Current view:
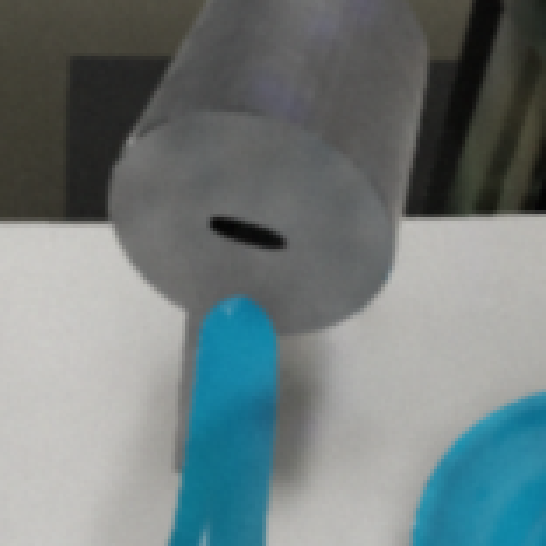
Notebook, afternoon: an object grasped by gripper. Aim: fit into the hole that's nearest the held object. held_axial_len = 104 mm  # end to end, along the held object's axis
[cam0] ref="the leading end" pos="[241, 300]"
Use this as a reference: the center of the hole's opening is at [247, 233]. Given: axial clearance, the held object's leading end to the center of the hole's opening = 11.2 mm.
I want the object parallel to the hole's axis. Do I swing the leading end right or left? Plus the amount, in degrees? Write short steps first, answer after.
Leading end at [241, 300]
30 mm back along its center line: [226, 456]
If it were straight, that would be at [190, 450]
The difference has a component of 35.6 px right
At about 7.41 px/mm, that's 35.6 / 7.41 = 4.8 mm
Its rear end leans asin(4.8 / 30) = 9° that way, so its leading end points left
Answer: right, 9°

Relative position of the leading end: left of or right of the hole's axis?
right

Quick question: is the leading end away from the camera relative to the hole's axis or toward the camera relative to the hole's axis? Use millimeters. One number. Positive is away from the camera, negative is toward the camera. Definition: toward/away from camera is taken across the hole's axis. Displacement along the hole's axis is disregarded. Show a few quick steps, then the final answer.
Leading end at [241, 300], hole at [247, 233]
Gap along the axis ≈ 11.2 mm
Pushed straight in, it lands at [257, 253]
Its miss has a component of 16.0 px away from the camera
Scale that way ≈ 4.46 px/mm
Offset = 16.0 / 4.46 = 3.6 mm
Answer: 3.6
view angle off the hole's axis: 43°
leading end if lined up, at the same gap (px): [231, 279]
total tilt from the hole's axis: 9°
